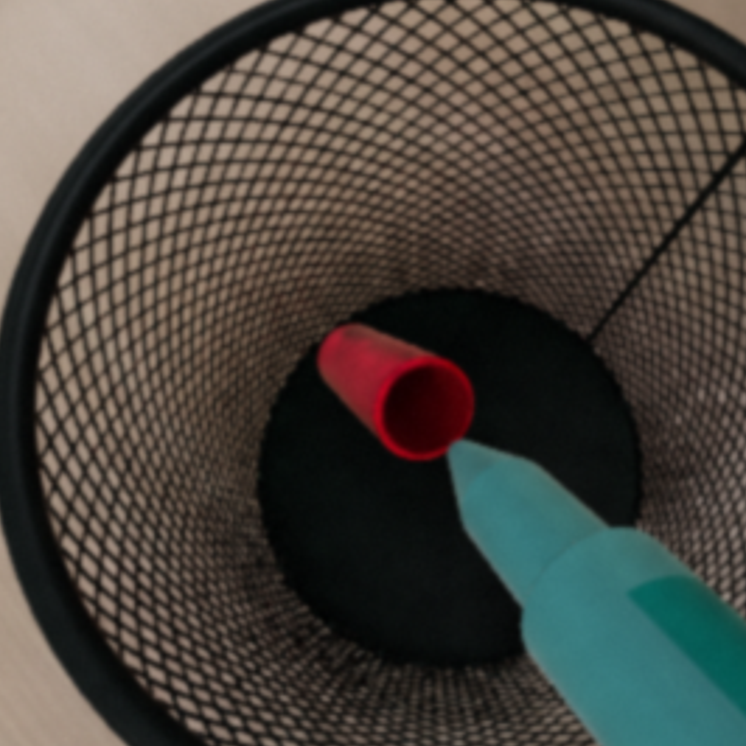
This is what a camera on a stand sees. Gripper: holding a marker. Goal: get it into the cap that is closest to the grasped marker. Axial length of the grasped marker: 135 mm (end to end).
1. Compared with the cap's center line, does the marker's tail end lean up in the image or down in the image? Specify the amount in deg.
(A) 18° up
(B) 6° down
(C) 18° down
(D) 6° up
B
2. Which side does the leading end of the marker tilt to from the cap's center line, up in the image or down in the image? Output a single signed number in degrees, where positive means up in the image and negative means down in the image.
6
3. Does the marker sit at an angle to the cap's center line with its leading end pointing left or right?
right
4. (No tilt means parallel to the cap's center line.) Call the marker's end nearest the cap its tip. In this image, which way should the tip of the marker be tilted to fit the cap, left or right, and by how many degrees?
Left, 2 degrees
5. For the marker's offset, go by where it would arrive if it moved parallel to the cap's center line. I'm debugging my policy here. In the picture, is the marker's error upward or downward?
Upward
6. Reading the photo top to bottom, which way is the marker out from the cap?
Toward the top
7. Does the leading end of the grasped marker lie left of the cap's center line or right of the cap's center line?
left
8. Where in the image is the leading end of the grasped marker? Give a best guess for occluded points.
[458, 450]
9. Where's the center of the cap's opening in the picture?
[426, 410]
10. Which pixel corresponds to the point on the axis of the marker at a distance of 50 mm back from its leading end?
[686, 698]
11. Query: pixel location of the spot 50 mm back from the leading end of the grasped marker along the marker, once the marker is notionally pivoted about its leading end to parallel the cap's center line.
[709, 637]
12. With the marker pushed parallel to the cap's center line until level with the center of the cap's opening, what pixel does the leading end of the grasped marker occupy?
[397, 405]
